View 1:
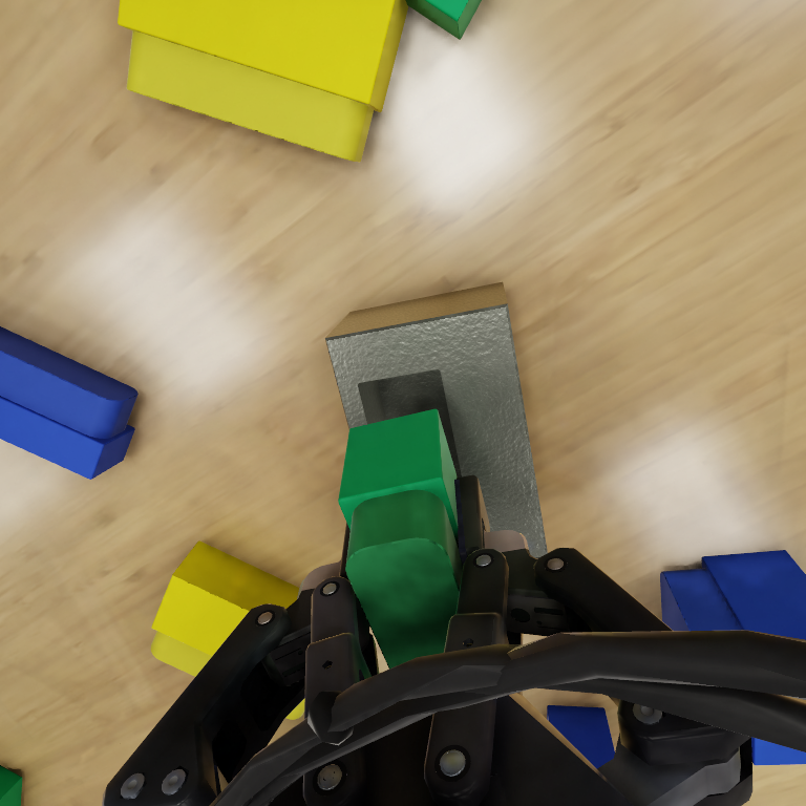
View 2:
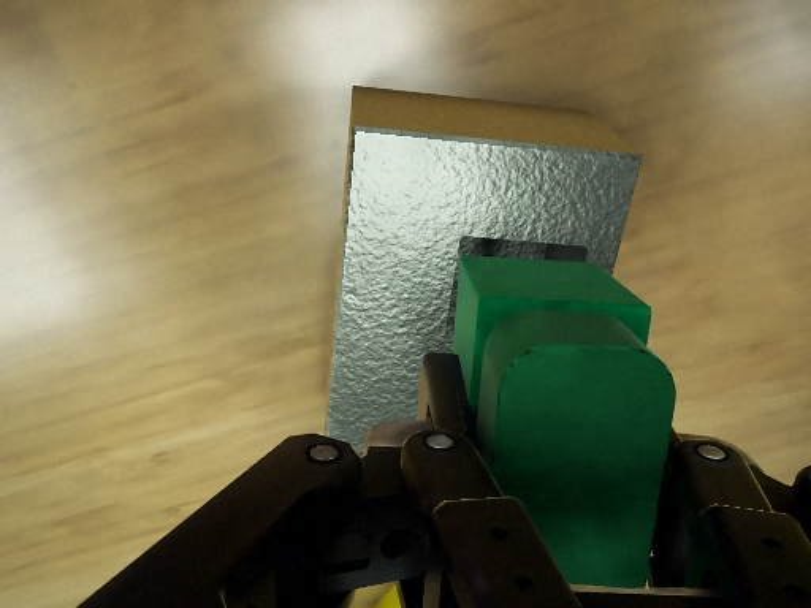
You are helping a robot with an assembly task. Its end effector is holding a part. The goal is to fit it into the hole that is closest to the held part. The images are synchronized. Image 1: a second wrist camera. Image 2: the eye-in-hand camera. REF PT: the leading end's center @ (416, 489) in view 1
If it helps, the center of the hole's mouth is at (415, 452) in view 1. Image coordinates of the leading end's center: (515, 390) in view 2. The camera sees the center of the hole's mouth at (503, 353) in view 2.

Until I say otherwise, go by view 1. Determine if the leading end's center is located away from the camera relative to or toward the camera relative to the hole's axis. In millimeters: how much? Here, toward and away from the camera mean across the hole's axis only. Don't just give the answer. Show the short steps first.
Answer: View 1: leading end at (416, 489), hole at (415, 452)
View 2: leading end at (515, 390), hole at (503, 353)
Let g be the gap along the axis, d the offset away from view 1's camera, and s the offset to the right in view 1
s ≈ 3.4 mm
In view 1 it looks 13.1 mm out along the axis: 0.43 g + 0.9 d - 0.01 s = 13.1
In view 2 it looks 9.1 mm out along the axis: 0.53 g - 0.56 d - 0.64 s = 9.1
Solving: g = 24.4 mm, d = 2.9 mm
Final answer: 2.9 mm away

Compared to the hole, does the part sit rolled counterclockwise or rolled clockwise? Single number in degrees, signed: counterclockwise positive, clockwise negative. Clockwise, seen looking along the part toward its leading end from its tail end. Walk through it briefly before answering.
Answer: Across its leading end, its midline runs from (375, 498) to (458, 480)
Matched to the hole, that would run from (374, 496) to (458, 482)
So it's rolled about 3° counterclockwise
Final answer: 3

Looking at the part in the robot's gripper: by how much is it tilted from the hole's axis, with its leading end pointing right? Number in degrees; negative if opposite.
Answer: -8

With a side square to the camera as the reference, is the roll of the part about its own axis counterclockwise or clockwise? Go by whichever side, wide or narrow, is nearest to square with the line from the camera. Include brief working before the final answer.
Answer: Across its leading end, its midline runs from (375, 498) to (458, 480)
Square to the camera, that would run from (373, 489) to (459, 489)
So it's rolled about 14° counterclockwise
Final answer: Counterclockwise

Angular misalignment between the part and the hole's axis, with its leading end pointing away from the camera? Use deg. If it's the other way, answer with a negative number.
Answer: -9

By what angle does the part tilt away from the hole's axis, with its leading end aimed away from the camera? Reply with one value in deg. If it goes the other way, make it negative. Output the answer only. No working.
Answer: -9
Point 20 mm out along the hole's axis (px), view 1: (409, 474)
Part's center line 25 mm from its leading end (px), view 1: (416, 537)
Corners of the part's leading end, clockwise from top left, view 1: (348, 428), (437, 408), (476, 543), (398, 558)
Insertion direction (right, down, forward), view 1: [0.12, -0.35, 0.93]
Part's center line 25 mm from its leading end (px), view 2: (534, 434)
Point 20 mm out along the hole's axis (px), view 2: (517, 394)
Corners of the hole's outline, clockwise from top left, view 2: (460, 235), (588, 246), (539, 454), (426, 448)
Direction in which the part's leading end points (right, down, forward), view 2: [-0.02, -0.26, 0.97]
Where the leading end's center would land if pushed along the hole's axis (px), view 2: (498, 339)
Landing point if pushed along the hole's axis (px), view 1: (422, 460)

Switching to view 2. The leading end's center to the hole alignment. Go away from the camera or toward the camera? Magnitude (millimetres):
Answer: 4.5 mm away

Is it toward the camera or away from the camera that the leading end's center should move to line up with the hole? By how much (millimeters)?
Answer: 4.5 mm away
